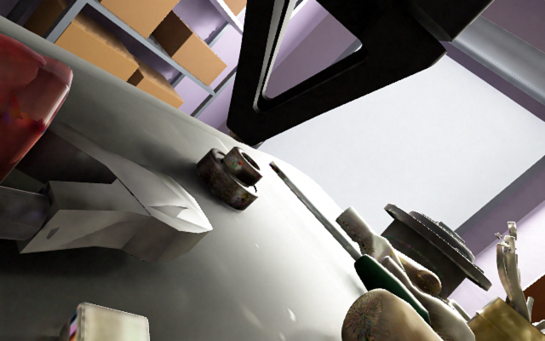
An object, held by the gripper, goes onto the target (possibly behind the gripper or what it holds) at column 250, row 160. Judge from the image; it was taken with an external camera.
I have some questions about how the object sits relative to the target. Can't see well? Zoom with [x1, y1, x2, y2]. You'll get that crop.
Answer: [200, 100, 300, 200]
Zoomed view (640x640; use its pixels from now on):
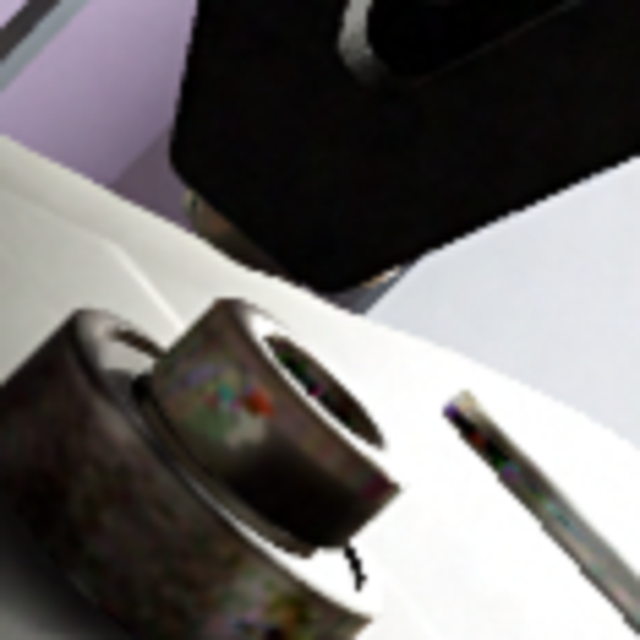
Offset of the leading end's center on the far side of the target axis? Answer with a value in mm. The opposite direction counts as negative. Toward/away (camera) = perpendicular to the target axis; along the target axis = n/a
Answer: 2.9
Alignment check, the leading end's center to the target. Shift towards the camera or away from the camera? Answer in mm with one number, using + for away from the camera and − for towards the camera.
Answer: -2.9
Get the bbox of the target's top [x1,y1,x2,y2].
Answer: [223, 290, 416, 481]
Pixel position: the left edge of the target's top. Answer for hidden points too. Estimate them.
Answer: (224, 289)
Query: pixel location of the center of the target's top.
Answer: (321, 384)
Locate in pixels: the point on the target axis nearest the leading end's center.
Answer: (372, 333)
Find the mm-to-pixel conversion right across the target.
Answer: 14.2
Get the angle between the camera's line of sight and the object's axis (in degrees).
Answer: 68
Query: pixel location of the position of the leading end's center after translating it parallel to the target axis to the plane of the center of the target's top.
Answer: (238, 292)
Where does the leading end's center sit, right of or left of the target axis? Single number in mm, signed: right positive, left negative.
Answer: -8.8
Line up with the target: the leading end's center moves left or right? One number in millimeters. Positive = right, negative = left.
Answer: 8.8
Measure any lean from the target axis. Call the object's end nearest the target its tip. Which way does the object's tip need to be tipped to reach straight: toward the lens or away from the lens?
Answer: Toward the lens, by 17°.
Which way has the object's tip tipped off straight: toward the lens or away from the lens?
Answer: Away from the lens, by 17°.
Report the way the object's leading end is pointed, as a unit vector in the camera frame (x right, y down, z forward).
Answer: [-0.31, 0.84, 0.43]
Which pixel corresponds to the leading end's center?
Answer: (288, 242)
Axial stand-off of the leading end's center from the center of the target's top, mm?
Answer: 5.2 mm
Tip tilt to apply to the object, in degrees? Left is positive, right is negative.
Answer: +24°
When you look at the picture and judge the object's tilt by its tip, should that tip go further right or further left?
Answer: The tip should go further left.
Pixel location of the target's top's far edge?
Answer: (334, 366)
